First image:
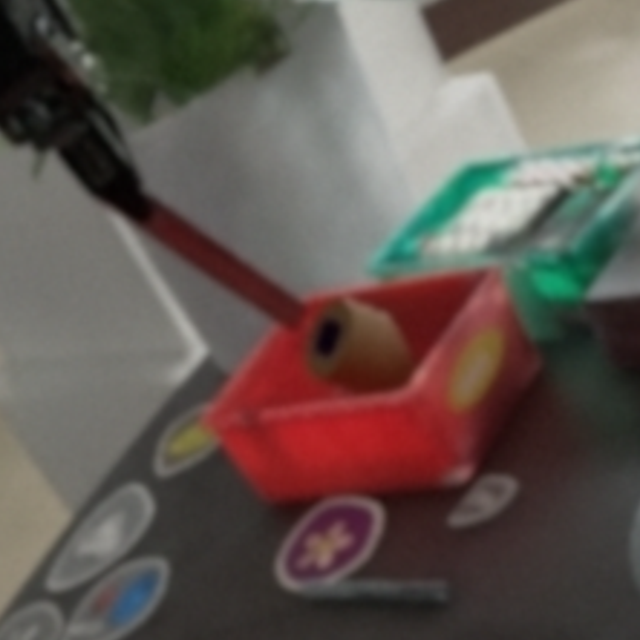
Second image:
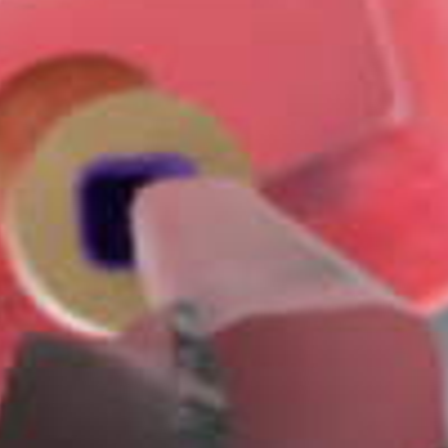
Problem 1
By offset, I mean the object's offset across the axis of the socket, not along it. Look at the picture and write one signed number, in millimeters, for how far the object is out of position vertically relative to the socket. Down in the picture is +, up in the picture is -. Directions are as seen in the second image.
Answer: +3.7 mm
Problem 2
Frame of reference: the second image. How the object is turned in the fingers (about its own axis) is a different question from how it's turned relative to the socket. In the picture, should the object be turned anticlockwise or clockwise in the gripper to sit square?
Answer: clockwise
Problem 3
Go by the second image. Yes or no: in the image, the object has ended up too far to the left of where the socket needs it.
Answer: No
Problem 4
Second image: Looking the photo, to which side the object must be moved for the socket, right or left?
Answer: Left
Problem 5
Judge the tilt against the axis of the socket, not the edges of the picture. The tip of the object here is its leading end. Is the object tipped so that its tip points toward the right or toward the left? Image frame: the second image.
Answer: Its tip points toward the right.
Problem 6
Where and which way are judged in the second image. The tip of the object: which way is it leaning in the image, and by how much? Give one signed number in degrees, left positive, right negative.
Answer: -7°
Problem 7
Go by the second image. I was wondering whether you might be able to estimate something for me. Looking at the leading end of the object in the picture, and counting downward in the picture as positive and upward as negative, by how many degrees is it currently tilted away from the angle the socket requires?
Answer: -10°
